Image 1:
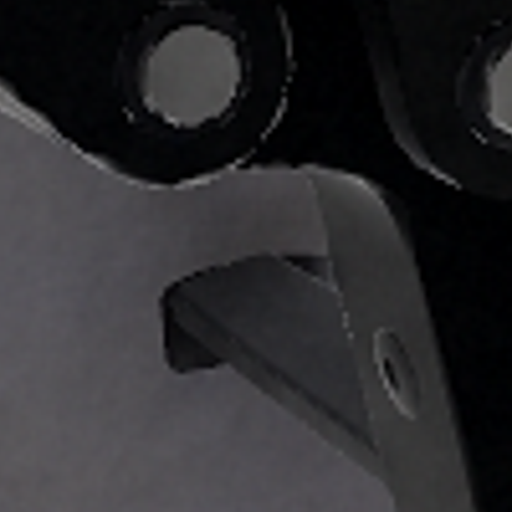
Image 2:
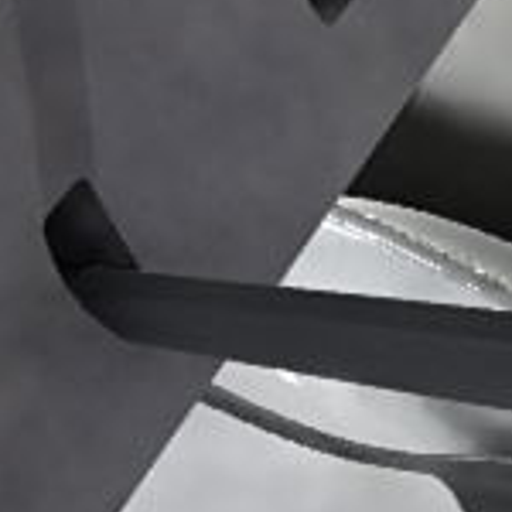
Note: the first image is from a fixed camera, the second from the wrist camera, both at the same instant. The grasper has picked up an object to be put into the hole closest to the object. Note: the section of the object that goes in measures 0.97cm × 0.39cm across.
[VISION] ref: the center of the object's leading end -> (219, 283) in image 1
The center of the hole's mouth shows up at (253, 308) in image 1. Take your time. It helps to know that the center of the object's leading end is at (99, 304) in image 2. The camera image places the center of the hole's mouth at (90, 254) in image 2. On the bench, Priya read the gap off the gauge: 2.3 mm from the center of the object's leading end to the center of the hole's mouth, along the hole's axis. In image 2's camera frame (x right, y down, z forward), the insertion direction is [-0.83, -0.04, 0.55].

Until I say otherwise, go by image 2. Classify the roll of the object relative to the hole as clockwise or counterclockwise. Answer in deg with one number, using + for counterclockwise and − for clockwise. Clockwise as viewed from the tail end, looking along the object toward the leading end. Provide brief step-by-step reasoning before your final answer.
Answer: Across its leading end, its midline runs from (89, 320) to (110, 288)
Matched to the hole, that would run from (87, 318) to (112, 290)
So it's rolled about 9° counterclockwise
Answer: 9
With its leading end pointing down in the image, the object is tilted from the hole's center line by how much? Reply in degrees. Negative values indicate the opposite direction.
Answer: 1
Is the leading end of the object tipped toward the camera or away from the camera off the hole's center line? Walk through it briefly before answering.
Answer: Leading end at (99, 304)
30 mm back along its center line: (315, 337)
If it were straight, that would be at (352, 346)
The difference has a component of 34.2 px toward the camera
At about 6.81 px/mm, that's 34.2 / 6.81 = 5.0 mm
Its tail end leans asin(5.0 / 30) = 10° that way, so its leading end points away from the camera
Answer: away
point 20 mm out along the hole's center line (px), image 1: (324, 412)
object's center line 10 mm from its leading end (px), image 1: (270, 318)
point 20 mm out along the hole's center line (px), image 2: (250, 278)
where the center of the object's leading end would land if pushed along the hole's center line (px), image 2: (82, 301)
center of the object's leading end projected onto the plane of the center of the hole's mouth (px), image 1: (212, 272)
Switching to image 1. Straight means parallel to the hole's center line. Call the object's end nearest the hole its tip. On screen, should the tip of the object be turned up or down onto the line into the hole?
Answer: up
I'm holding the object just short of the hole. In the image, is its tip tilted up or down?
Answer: Down
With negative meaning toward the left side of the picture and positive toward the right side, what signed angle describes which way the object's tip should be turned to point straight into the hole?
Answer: +7°
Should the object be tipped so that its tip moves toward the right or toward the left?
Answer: Its tip should move toward the right.
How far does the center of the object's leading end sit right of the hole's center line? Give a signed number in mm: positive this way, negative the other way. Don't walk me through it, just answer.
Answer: -3.2
